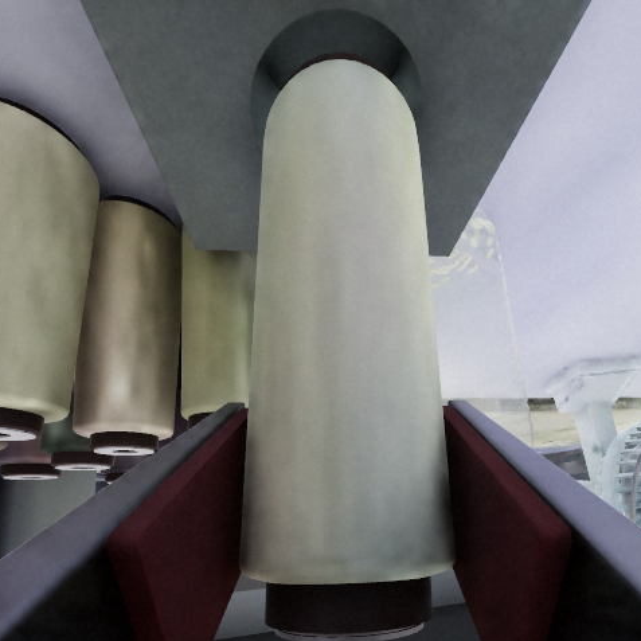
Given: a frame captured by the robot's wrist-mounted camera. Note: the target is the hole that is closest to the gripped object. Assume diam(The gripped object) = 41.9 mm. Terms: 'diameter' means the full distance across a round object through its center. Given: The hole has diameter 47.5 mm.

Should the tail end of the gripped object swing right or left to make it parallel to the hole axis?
right
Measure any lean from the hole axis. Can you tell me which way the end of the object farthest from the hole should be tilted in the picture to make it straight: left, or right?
Right
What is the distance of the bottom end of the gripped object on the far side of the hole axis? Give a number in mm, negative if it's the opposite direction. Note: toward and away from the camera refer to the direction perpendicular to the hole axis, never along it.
2.2
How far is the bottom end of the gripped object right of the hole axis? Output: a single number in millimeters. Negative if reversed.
0.5
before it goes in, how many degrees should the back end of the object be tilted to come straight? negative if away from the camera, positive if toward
-9°
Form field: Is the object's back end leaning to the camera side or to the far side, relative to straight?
The back end leans 9° to the camera side.
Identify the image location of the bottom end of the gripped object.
(341, 147)
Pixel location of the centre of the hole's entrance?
(338, 128)
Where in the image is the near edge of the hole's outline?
(329, 8)
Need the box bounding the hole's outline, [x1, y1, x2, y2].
[250, 9, 422, 200]
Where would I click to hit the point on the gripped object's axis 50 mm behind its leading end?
(345, 284)
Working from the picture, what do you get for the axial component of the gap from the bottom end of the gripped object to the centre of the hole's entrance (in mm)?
3.9 mm
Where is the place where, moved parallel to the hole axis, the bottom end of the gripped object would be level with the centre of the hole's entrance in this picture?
(340, 135)
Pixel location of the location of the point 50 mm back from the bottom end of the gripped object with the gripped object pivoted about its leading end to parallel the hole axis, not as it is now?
(353, 305)
